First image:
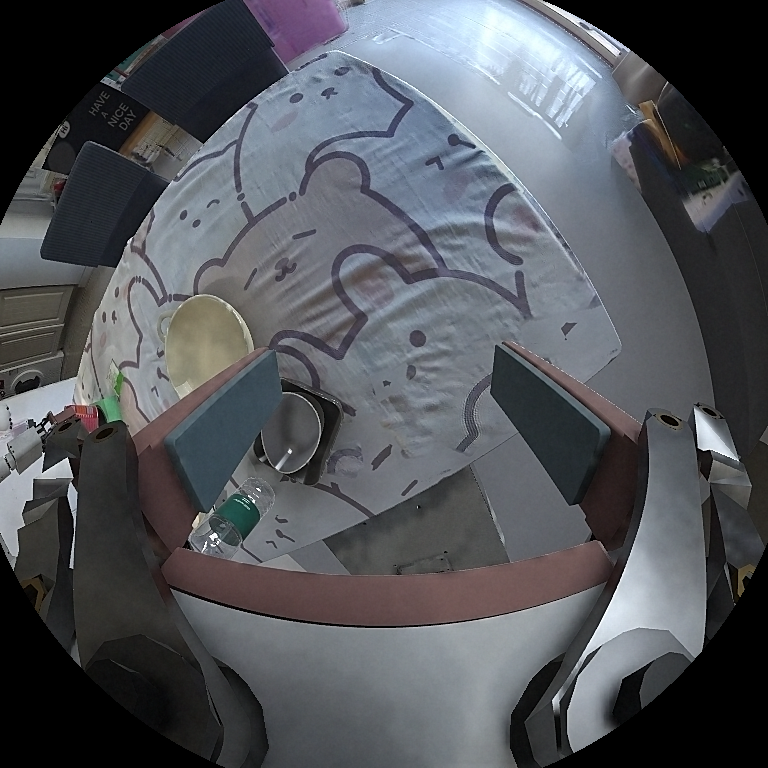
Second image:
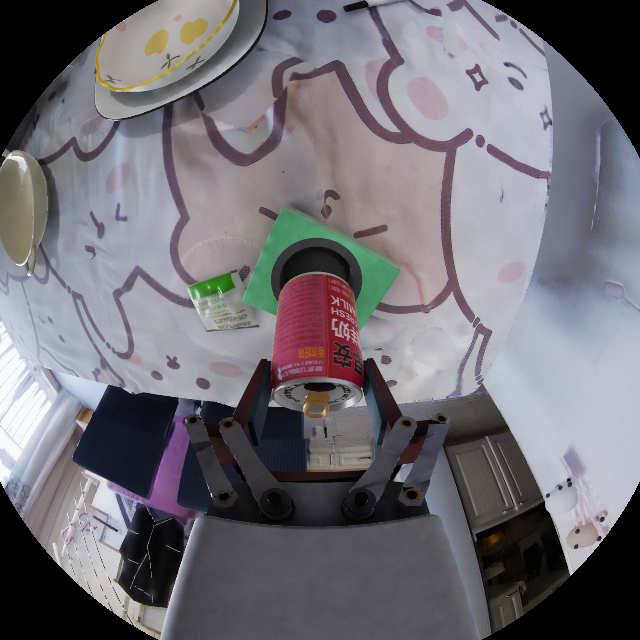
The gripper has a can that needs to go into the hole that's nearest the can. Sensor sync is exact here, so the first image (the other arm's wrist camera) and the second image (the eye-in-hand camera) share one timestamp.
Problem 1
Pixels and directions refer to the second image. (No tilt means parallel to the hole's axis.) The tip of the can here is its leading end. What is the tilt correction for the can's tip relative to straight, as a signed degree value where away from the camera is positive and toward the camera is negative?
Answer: +20°
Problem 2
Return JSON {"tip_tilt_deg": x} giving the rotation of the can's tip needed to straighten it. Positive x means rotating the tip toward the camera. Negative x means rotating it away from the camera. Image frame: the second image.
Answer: {"tip_tilt_deg": -20}
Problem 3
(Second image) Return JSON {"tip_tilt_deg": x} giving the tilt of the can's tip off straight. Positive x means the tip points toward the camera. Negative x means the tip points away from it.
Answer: {"tip_tilt_deg": 20}
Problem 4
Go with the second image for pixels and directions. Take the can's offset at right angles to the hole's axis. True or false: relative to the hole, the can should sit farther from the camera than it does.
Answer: False
